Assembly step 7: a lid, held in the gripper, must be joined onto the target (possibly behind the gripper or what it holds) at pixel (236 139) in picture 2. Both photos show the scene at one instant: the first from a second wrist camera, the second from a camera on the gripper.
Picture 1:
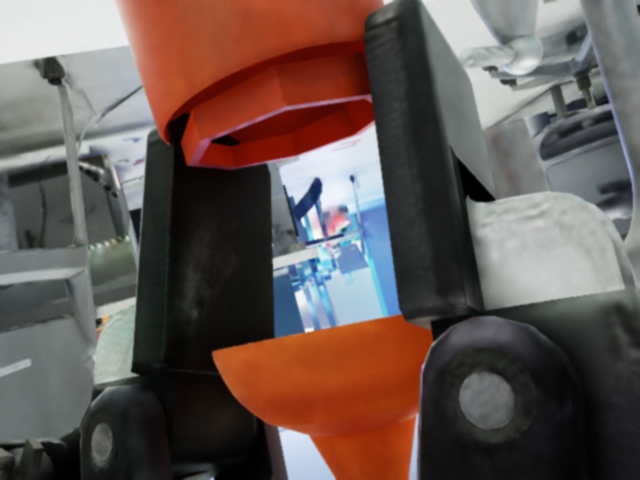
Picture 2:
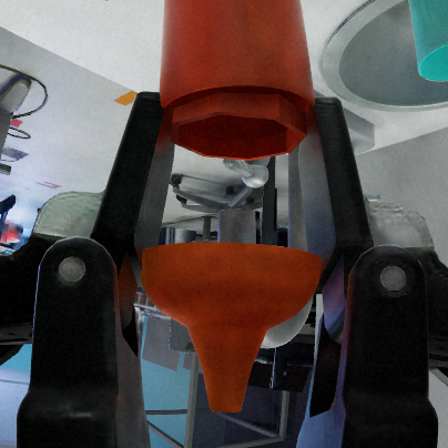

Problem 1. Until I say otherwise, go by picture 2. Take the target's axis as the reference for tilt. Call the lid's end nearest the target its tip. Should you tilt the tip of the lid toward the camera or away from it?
toward
